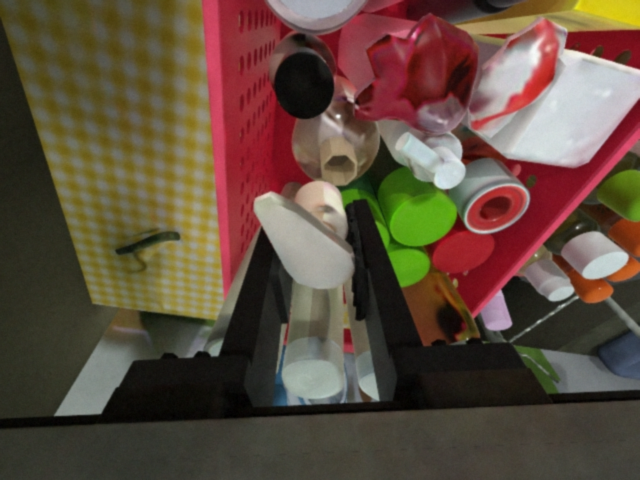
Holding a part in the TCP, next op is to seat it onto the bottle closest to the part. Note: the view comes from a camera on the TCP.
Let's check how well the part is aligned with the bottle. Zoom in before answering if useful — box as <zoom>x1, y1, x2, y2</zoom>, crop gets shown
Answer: <zoom>210, 90, 410, 290</zoom>
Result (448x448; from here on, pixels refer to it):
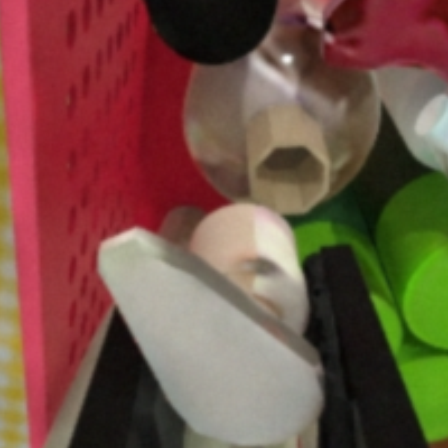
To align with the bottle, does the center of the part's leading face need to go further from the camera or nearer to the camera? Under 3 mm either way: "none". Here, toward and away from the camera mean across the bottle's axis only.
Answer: nearer
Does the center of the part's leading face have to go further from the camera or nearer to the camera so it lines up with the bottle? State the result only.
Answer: nearer
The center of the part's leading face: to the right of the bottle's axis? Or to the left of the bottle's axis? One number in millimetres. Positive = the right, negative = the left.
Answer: -12.6
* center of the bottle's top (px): (289, 178)
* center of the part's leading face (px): (243, 251)
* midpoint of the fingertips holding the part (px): (245, 310)
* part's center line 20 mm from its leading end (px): (246, 307)
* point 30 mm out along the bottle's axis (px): (303, 248)
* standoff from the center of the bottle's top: 16.9 mm
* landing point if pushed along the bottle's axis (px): (240, 213)
